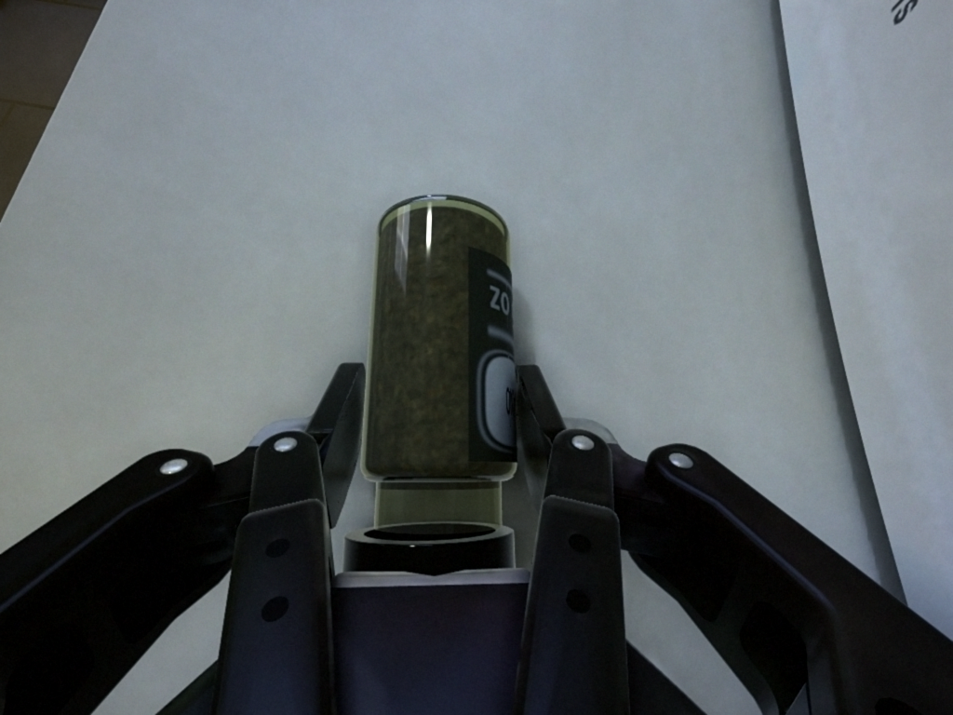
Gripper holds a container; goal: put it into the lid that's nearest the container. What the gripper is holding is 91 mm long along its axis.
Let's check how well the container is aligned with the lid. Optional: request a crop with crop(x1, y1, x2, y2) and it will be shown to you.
crop(210, 160, 680, 630)
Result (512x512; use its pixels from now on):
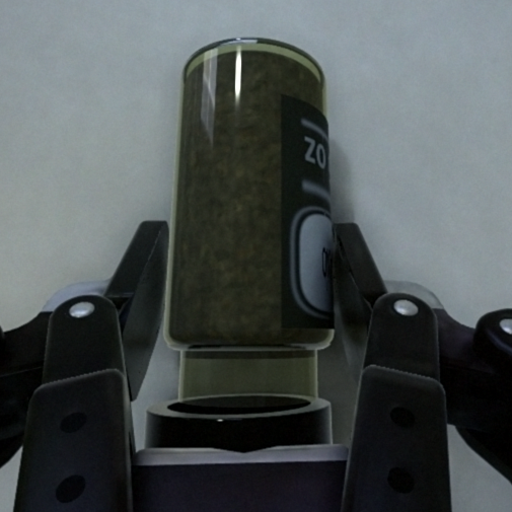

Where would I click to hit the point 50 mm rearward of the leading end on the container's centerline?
[252, 206]

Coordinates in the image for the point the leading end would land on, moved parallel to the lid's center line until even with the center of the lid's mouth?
[248, 402]

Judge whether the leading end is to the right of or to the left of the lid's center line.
right

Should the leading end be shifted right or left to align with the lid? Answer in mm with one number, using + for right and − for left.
-2

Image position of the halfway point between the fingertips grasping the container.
[251, 248]

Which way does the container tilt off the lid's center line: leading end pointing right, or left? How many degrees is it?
left, 1°

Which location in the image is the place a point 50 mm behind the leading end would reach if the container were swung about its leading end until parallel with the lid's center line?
[249, 206]

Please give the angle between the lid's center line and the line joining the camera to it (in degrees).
83°

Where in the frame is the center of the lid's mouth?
[240, 403]

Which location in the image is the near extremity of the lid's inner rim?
[239, 414]

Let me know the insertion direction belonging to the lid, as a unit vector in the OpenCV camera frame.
[0.02, 0.97, -0.26]

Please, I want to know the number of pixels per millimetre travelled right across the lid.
4.1

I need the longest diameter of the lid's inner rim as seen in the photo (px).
144 px

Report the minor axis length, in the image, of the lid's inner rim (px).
19 px

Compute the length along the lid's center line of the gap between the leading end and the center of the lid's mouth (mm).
1 mm
